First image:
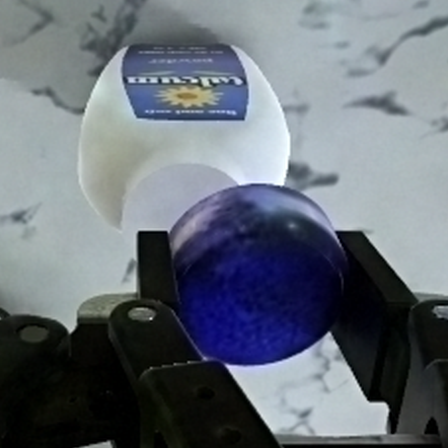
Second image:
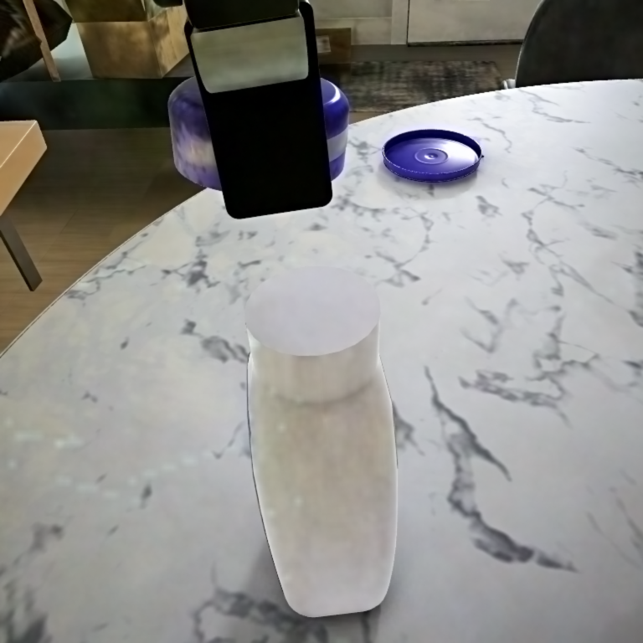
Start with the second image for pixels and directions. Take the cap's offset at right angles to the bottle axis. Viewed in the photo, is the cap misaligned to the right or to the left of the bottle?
Left

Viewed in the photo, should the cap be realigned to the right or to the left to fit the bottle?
Right

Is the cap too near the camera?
No

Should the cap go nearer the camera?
Yes

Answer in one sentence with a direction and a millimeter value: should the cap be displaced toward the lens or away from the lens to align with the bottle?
It should be displaced 13 mm toward the lens.

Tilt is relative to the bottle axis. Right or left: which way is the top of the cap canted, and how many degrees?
Right, 6.4 degrees

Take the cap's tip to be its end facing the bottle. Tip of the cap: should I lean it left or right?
Right.

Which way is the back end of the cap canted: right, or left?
It's canted right.

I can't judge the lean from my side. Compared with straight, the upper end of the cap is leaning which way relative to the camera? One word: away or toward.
away

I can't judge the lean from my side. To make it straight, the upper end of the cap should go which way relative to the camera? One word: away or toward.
toward

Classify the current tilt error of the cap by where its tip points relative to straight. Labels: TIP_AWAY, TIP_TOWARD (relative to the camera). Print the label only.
TIP_TOWARD
